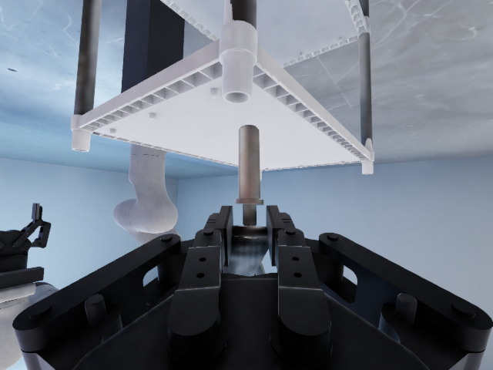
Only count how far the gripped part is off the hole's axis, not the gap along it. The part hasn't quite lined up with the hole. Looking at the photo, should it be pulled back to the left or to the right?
It should be pulled back to the left.

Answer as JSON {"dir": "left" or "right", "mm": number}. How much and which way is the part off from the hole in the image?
{"dir": "right", "mm": 8.1}

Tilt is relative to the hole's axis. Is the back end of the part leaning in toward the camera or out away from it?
away
